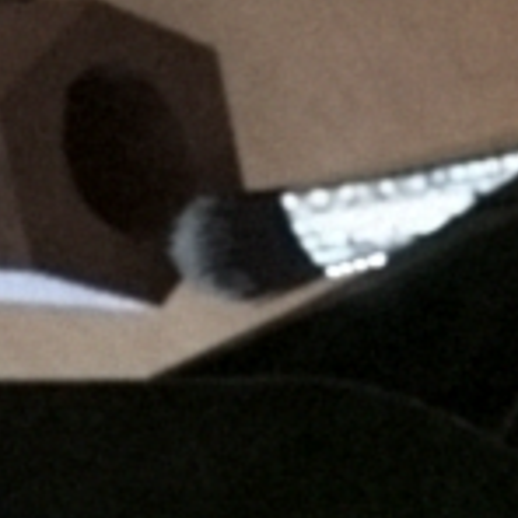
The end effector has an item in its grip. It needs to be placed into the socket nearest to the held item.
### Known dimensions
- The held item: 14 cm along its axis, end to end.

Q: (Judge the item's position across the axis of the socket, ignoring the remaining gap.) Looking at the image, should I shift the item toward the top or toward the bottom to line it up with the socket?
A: Shift it toward the top of the image.

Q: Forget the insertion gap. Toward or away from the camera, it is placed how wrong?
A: Too far away from the camera

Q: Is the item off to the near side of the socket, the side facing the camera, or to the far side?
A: far

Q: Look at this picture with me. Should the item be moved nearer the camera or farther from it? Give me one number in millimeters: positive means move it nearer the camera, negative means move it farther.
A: +2.7 mm

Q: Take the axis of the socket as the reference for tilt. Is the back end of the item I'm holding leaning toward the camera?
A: No.

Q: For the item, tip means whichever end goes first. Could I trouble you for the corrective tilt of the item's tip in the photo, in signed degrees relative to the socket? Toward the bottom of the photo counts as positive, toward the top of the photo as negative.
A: -12°

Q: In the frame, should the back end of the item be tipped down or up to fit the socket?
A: down
